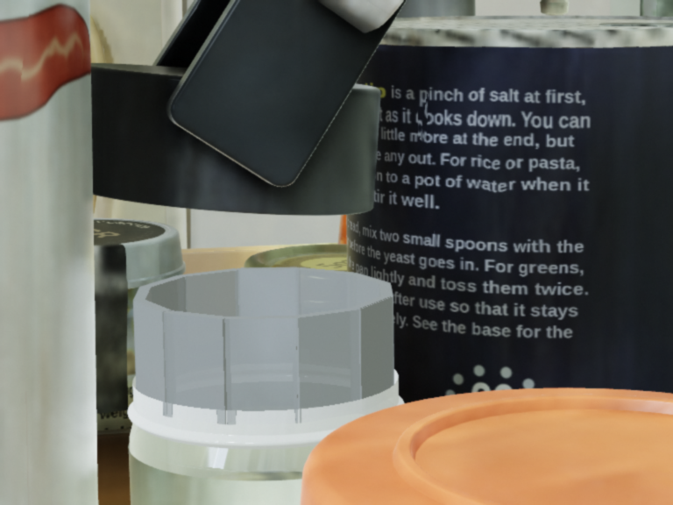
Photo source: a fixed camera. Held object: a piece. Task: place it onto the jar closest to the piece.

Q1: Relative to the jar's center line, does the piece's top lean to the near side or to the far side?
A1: Far side

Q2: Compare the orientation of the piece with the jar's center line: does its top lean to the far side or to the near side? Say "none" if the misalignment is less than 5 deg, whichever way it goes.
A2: none

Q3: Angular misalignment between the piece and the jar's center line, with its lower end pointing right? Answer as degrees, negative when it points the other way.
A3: -6

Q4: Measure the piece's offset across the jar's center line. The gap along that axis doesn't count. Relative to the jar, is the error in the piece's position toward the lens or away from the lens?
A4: Toward the lens

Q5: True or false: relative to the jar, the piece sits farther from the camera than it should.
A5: False

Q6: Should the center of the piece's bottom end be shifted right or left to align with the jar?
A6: Right

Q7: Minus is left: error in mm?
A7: -6.9 mm

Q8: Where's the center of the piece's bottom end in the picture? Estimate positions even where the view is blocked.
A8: [220, 196]

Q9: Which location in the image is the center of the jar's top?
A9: [263, 289]

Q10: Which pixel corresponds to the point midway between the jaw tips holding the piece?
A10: [191, 160]

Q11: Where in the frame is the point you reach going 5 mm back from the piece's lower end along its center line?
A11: [223, 166]

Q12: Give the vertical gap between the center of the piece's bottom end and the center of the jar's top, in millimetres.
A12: 16.4

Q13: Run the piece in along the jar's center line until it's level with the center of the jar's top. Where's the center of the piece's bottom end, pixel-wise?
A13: [222, 295]

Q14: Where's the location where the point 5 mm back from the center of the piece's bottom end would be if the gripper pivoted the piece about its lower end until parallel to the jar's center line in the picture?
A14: [220, 166]

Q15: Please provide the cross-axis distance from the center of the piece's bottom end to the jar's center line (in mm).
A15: 7.9
